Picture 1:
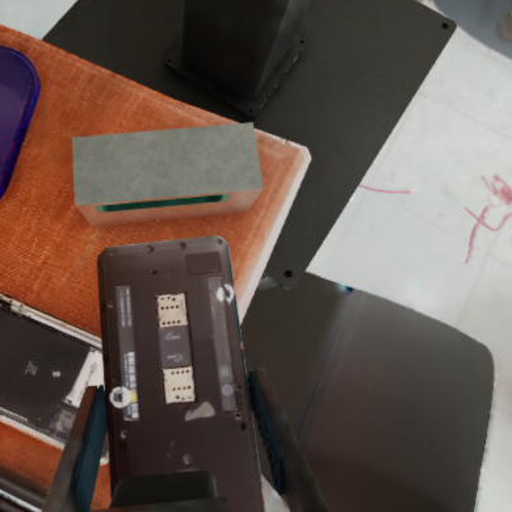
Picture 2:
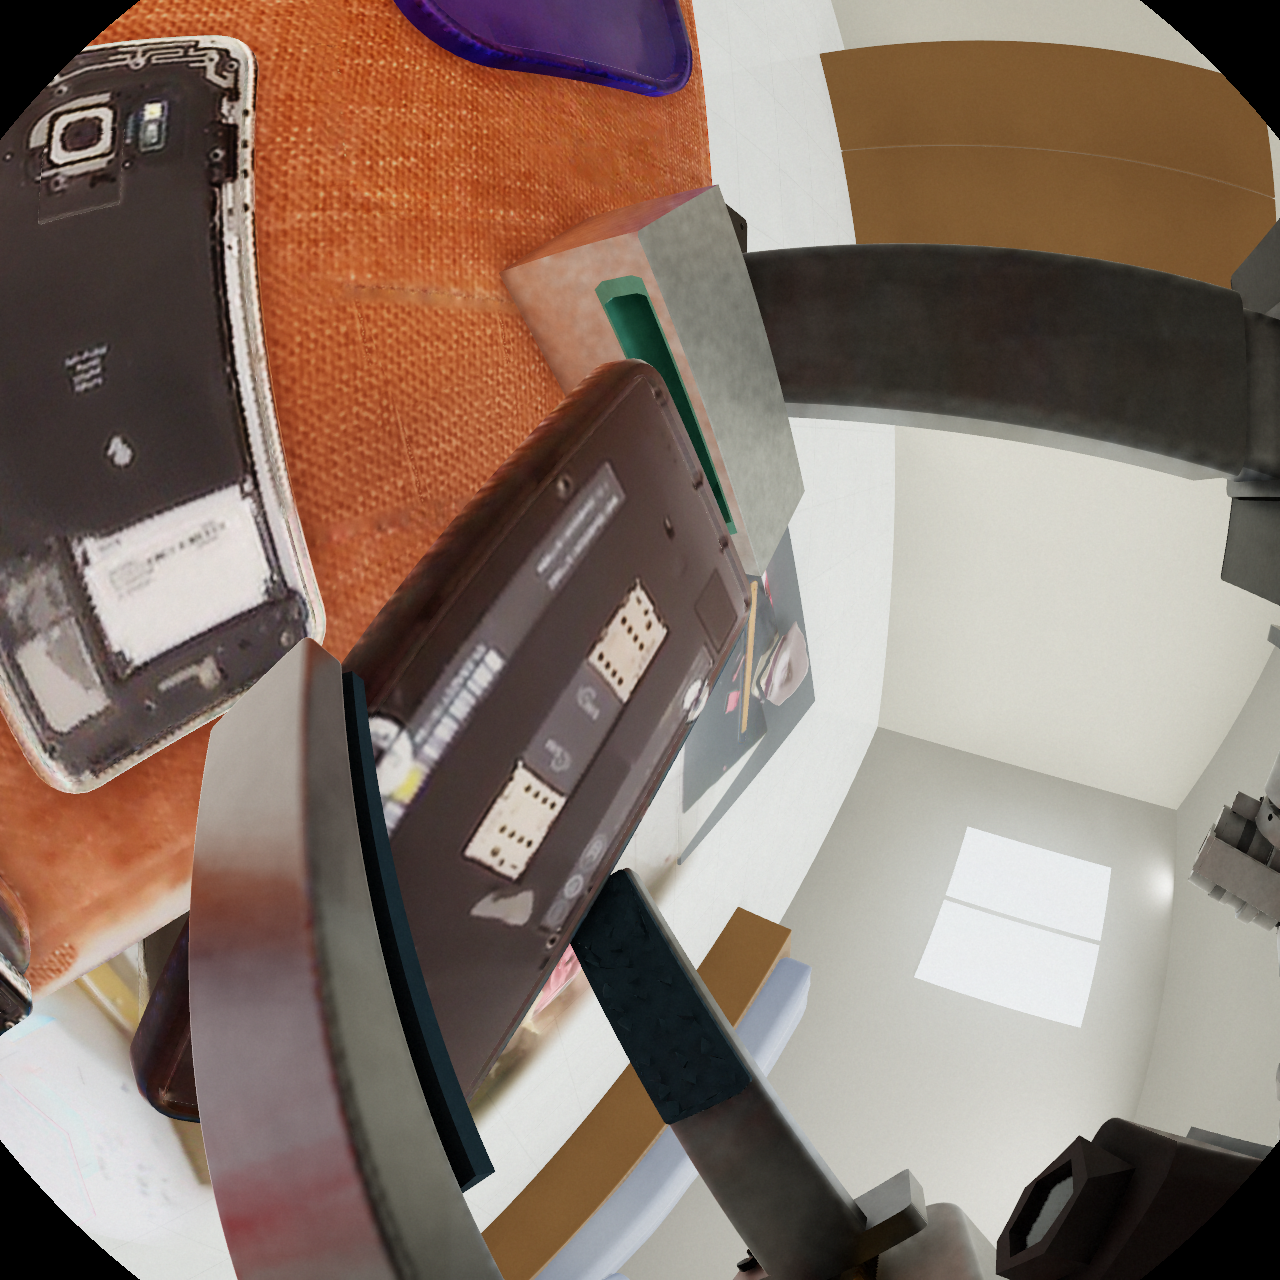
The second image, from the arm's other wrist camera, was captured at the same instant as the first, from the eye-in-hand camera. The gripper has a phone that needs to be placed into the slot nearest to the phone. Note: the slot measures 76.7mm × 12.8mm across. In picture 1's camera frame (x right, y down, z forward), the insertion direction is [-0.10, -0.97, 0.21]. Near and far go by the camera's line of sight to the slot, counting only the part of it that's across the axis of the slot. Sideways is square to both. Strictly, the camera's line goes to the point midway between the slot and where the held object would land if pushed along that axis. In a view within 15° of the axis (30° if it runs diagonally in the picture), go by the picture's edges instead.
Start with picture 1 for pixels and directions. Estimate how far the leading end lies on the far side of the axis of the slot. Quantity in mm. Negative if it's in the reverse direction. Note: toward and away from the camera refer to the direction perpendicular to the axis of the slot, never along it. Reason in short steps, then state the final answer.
Picture 1: leading end at (161, 242), slot at (162, 203)
Picture 2: leading end at (698, 492), slot at (675, 421)
Let g be the gap along the axis, d the offset away from picture 1's camera, and s the offset to the right in picture 1
s ≈ -2.9 mm
In picture 1 it looks 21.4 mm out along the axis: 0.95 g + 0.33 d = 21.4
In picture 2 it looks 13.2 mm across the axis (right is positive): -0.65 d + 0.76 s = 13.2
Solving: g = 30.8 mm, d = -23.7 mm
So: -23.7

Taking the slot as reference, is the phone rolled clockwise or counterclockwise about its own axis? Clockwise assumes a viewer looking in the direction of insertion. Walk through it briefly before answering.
Across its leading end, its midline runs from (103, 248) to (220, 236)
Matched to the slot, that would run from (102, 248) to (219, 236)
So it's rolled about 2° counterclockwise
So: Counterclockwise

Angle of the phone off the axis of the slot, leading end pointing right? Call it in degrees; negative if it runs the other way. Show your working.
Leading end at (161, 242)
50 mm back along its center line: (171, 333)
If it were straight, that would be at (170, 334)
The difference has a component of 0.4 px right
At about 1.89 px/mm, that's 0.4 / 1.89 = 0.2 mm
Its tail end leans asin(0.2 / 50) = 0° that way
So: 0

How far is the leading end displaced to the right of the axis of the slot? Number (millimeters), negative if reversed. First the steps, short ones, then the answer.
Leading end at (161, 242), slot at (162, 203)
Gap along the axis ≈ 30.8 mm
Pushed straight in, it lands at (156, 190)
Its miss has a component of 4.9 px left
Scale that way ≈ 1.65 px/mm
Offset = 4.9 / 1.65 = 3.0 mm
So: -3.0
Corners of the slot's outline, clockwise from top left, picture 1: (100, 205), (223, 194), (221, 201), (104, 212)
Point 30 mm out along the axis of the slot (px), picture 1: (167, 249)
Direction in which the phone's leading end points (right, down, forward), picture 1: [-0.11, -0.97, 0.21]
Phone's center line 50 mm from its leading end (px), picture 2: (572, 687)
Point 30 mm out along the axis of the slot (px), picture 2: (619, 493)
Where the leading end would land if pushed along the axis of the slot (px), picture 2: (751, 412)
